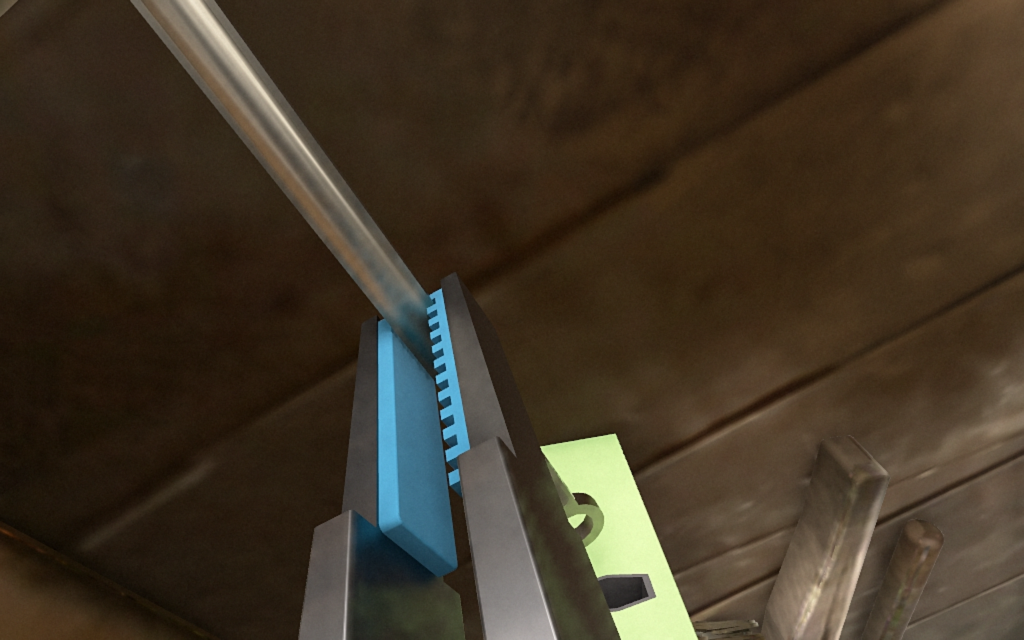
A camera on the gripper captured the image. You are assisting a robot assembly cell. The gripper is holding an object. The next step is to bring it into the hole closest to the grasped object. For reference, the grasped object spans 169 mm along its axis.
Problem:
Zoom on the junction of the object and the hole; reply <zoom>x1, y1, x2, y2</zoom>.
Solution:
<zoom>500, 450, 690, 640</zoom>
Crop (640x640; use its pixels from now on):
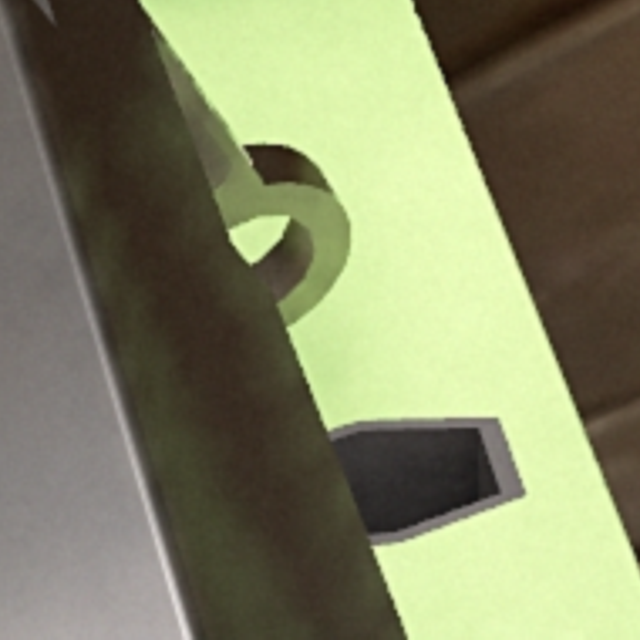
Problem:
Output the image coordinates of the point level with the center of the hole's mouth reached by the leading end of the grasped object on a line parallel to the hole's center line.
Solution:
[294, 431]
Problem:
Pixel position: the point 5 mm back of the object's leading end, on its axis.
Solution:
[259, 269]
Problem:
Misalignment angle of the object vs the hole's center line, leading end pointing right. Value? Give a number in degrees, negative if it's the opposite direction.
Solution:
19.9
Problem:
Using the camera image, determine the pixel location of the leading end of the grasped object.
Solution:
[283, 301]
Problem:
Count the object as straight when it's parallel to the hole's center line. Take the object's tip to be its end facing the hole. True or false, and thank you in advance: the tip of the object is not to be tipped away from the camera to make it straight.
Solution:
True
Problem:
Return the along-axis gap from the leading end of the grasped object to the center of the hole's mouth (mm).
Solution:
17.0 mm
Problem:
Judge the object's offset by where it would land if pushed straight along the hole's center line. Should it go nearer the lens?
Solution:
Yes
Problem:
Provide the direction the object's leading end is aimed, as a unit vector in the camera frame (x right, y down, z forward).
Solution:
[0.46, 0.72, 0.53]
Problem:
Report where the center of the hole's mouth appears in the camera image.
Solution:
[376, 480]
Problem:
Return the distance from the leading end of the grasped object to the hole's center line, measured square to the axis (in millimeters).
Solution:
7.9 mm
